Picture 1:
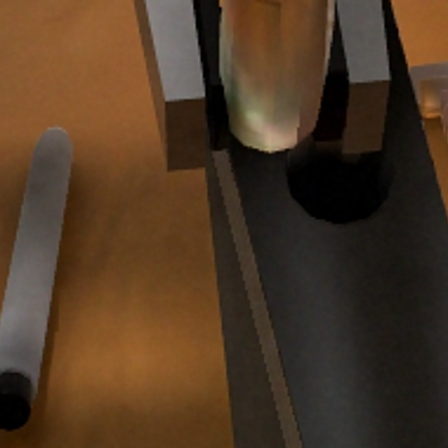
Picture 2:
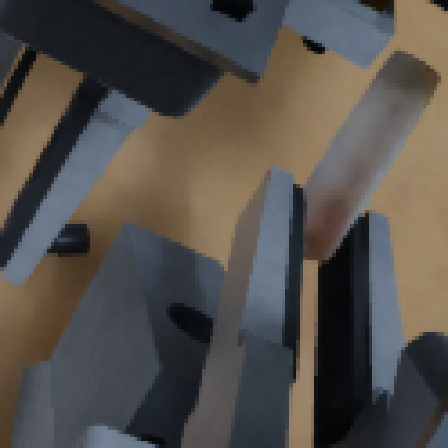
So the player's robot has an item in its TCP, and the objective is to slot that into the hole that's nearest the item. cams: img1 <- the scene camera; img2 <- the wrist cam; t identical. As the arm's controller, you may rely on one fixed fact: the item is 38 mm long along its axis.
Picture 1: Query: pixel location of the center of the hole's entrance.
[339, 169]

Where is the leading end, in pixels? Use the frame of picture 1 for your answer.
[270, 109]

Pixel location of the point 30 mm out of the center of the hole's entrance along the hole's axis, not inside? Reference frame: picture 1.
[354, 104]

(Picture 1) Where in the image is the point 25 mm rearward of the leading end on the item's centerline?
[278, 11]

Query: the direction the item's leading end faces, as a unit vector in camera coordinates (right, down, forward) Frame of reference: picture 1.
[-0.03, 0.25, 0.97]

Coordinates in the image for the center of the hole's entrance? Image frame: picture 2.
[198, 325]

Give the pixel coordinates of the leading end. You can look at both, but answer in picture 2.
[302, 247]

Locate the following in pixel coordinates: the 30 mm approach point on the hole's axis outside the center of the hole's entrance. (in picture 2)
[281, 185]

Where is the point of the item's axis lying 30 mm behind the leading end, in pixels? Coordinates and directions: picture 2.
[392, 104]

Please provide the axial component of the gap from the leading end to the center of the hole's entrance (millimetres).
22 mm

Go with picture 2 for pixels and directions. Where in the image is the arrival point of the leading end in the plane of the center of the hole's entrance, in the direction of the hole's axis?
[239, 349]

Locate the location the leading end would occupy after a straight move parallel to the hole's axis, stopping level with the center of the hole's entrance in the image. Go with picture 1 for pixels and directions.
[266, 157]

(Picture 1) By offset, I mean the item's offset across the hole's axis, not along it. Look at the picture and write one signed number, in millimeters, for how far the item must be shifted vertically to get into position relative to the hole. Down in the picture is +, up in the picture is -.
+1 mm

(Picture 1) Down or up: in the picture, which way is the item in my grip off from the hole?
up

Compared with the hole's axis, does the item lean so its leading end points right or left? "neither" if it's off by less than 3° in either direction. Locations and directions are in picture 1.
neither

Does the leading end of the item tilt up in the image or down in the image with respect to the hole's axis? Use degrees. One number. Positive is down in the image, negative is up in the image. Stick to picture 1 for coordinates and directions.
7

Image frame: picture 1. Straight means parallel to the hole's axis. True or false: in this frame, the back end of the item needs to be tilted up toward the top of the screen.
False
